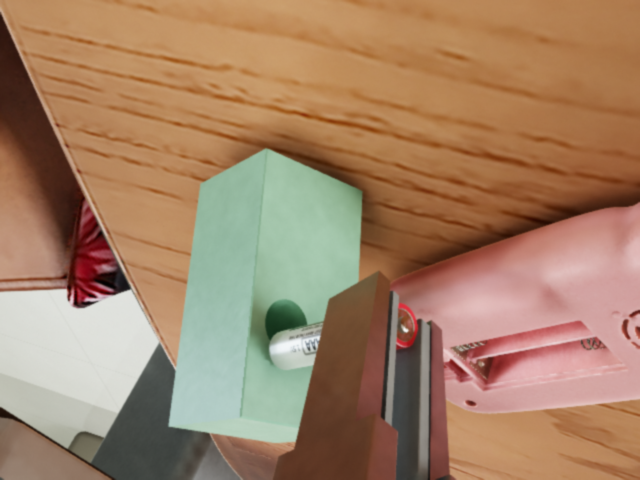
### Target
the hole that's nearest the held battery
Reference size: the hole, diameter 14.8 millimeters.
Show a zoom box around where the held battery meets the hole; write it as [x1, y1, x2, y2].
[170, 250, 340, 420]
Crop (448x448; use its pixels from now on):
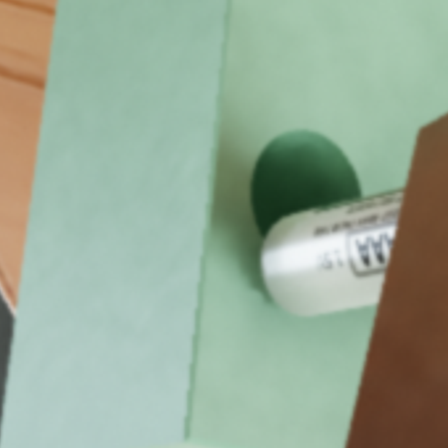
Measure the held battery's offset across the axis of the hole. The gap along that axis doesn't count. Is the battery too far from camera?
No
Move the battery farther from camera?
Yes
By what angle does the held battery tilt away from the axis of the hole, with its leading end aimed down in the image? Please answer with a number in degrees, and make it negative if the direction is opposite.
0
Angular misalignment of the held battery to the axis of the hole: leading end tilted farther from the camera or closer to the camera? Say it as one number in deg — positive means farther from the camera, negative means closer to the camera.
0
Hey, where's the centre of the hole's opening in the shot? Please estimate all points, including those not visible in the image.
(308, 200)
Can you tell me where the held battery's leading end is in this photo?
(298, 265)
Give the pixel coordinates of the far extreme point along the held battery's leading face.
(336, 256)
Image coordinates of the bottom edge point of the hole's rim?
(323, 270)
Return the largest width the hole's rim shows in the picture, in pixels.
144
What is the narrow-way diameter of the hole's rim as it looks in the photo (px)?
109
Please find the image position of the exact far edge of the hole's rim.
(360, 188)
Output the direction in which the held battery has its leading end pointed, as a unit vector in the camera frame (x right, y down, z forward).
[-0.66, 0.24, 0.71]
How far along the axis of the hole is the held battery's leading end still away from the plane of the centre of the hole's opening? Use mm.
1.3 mm
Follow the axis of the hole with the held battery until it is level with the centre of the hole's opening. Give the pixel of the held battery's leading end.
(290, 267)
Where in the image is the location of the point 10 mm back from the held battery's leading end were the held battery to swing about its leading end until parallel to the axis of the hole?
(362, 252)
